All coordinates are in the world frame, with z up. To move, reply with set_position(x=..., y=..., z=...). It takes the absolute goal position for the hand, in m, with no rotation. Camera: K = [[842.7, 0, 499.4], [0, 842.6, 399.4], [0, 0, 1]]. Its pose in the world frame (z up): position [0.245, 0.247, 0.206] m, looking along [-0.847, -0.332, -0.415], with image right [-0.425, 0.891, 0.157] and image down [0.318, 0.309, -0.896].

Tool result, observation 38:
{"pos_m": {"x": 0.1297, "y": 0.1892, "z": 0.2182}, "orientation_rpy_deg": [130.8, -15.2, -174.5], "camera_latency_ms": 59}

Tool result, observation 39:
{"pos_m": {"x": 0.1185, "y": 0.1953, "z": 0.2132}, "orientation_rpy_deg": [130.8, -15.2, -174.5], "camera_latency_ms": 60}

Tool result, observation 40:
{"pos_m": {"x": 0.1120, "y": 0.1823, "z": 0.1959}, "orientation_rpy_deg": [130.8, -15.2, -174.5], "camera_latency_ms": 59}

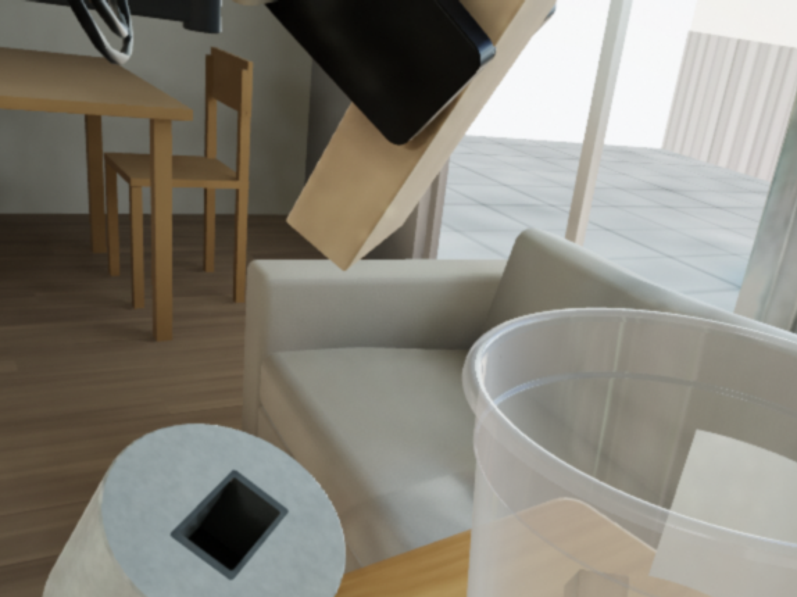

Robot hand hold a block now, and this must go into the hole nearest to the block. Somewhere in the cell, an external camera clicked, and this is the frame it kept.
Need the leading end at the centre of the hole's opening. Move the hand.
set_position(x=0.1115, y=0.1562, z=0.1147)
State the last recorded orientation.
[130.8, -15.2, -174.5]
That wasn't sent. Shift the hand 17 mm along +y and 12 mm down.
set_position(x=0.1120, y=0.1993, z=0.1839)
